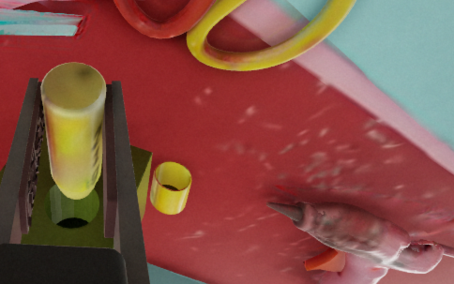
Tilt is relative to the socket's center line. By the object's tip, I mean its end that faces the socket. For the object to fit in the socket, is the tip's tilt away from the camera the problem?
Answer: Yes
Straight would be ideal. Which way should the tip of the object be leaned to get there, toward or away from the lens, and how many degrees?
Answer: Toward the lens, 11°
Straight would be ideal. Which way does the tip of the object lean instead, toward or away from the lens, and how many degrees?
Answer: Away from the lens, 11°
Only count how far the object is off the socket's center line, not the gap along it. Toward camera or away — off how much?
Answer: 4.5 mm away from the camera.
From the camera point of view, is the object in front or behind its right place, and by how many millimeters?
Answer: Behind, 4.5 mm
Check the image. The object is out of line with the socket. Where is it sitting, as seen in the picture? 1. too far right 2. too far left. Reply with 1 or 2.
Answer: 1
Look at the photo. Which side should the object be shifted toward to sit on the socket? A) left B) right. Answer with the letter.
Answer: A
